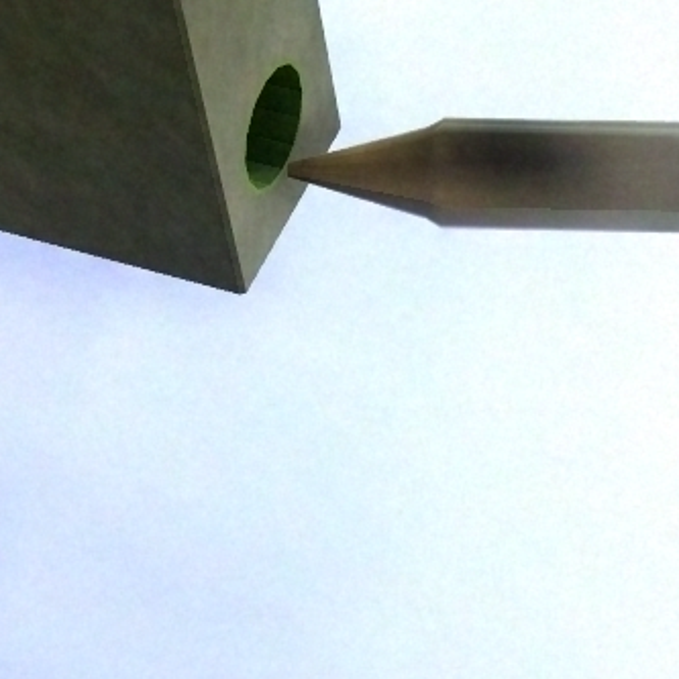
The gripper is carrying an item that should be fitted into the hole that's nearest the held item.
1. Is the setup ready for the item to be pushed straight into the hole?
Not yet. Swing the item's back end 13 deg toward the bottom of the picture and 16 deg to the near side, pivoting on its leading end. Shift the item 3.3 mm toward the top of the picture and 2.6 mm to the near side. Then guide it straight in.

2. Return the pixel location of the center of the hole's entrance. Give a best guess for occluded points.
[274, 126]

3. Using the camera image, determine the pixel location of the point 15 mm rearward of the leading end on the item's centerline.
[462, 173]

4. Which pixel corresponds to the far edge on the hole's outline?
[297, 132]

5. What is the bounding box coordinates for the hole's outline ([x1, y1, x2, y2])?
[245, 64, 301, 188]

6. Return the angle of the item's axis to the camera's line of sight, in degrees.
84 deg

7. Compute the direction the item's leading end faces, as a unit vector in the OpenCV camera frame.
[-1.00, -0.02, 0.01]

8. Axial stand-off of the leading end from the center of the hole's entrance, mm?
1.2 mm

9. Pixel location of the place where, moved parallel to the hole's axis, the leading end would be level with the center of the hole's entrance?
[275, 166]
